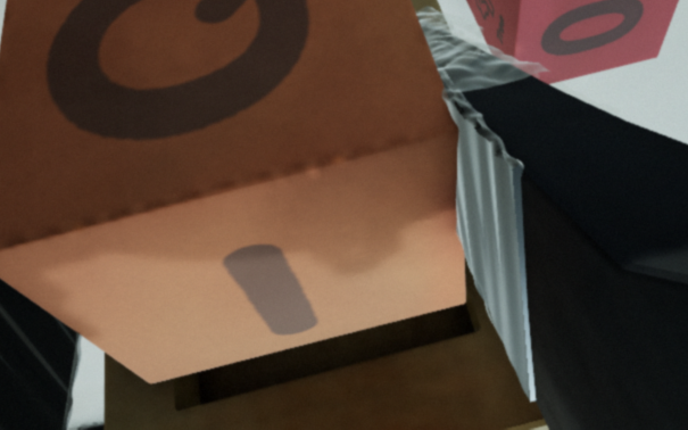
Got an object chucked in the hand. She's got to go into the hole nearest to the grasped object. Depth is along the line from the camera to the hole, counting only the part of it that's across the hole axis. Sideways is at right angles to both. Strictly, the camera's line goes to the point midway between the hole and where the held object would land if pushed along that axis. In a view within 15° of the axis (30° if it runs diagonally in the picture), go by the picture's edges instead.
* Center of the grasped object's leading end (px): (283, 203)
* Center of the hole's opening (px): (300, 229)
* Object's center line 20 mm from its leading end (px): (255, 143)
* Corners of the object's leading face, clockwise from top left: (141, 125), (386, 61), (467, 303), (149, 386)
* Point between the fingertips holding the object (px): (237, 96)
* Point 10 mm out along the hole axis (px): (289, 207)
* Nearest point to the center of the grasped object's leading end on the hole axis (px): (280, 190)
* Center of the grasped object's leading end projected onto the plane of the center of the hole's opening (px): (303, 241)
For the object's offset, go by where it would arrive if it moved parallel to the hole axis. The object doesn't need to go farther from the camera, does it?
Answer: Yes, it does.
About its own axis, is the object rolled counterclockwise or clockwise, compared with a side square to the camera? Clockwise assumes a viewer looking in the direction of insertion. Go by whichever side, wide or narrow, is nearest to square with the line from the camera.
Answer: Clockwise
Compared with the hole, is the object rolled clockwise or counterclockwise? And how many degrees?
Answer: 0.1 deg clockwise
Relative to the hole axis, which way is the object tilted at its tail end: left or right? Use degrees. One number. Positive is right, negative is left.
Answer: 1.1
